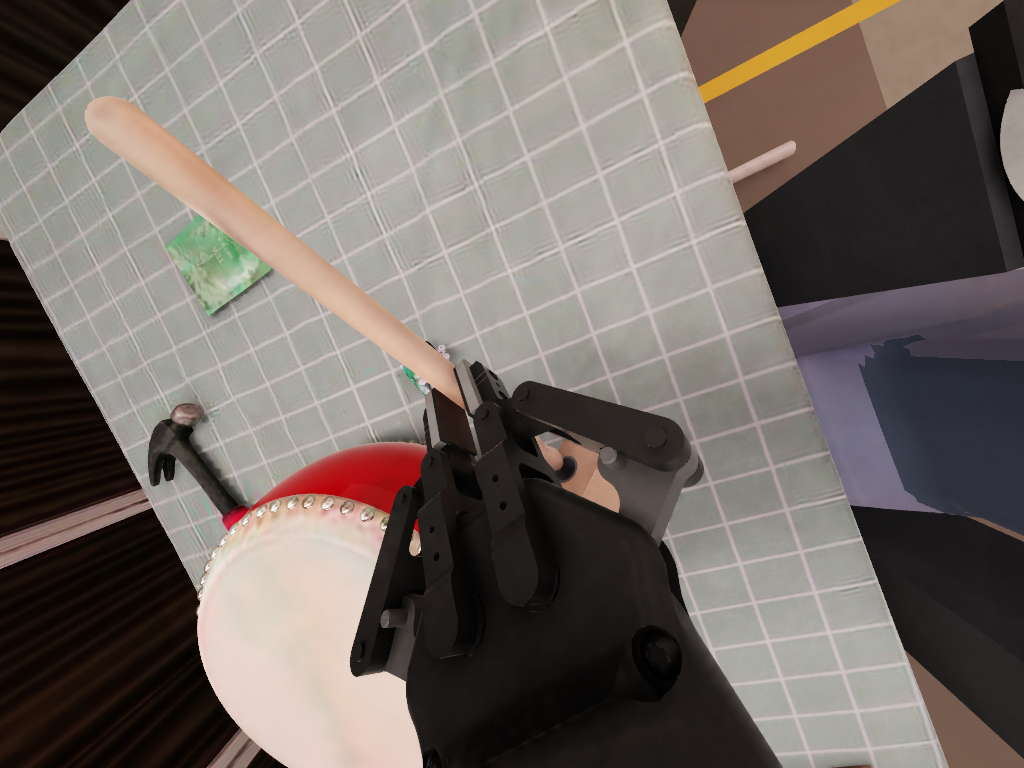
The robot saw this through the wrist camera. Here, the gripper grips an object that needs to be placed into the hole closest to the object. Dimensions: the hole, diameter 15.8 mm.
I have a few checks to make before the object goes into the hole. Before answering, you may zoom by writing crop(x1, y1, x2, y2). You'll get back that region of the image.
crop(500, 410, 600, 510)
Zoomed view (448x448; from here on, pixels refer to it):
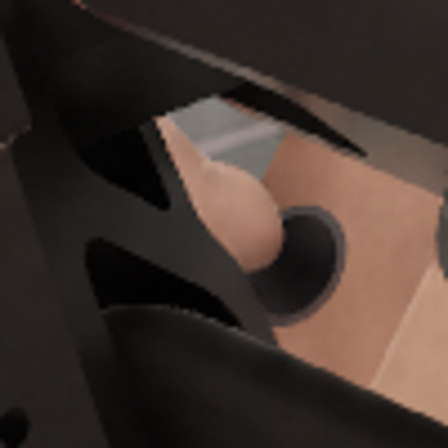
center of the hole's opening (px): (291, 264)
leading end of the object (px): (267, 249)
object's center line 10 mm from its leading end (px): (227, 218)
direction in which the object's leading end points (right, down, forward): [0.66, 0.58, 0.48]
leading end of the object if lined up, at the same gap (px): (285, 259)
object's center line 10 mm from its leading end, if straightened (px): (227, 219)
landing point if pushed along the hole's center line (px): (273, 254)

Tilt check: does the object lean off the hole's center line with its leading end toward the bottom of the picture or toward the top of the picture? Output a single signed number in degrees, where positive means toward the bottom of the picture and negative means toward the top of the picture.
0.6

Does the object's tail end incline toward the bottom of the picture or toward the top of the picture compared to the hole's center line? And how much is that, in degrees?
up, 0.6°

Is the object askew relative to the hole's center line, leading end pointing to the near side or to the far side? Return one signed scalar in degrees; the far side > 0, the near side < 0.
-0.3

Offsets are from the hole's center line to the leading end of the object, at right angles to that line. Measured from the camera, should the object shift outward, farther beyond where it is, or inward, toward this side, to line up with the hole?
Inward

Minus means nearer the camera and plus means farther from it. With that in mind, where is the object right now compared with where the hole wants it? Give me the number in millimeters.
+4 mm
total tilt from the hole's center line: 0.7°
